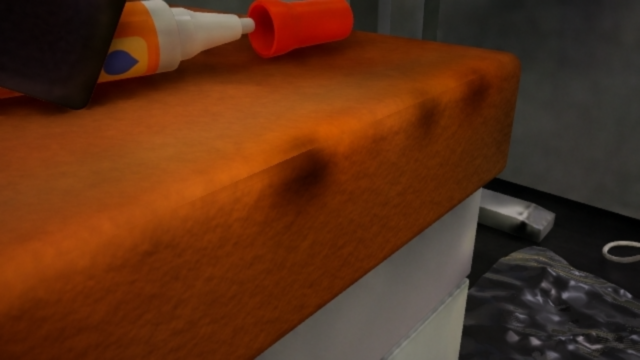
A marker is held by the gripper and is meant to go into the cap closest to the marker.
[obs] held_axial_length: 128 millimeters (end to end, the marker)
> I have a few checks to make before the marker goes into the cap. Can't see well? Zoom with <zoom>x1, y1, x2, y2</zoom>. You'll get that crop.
<zoom>160, 0, 300, 140</zoom>
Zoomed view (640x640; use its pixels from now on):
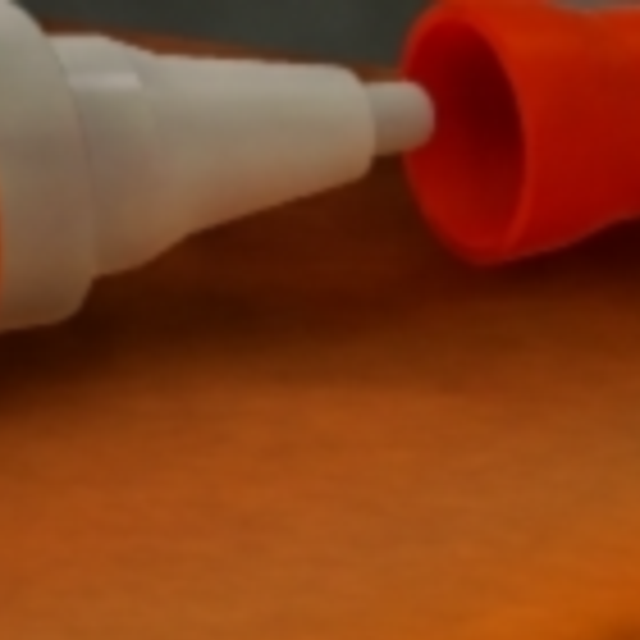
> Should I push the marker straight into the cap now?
Yes. It's lined up and straight, so guide it straight in.
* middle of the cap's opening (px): (463,135)
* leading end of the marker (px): (425,113)
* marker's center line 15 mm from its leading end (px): (185,143)
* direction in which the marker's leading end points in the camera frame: [0.78, -0.27, 0.56]
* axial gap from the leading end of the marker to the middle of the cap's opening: 2.5 mm
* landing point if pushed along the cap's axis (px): (462,108)
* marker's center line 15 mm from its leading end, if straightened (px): (184,144)
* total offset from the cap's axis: 1.6 mm
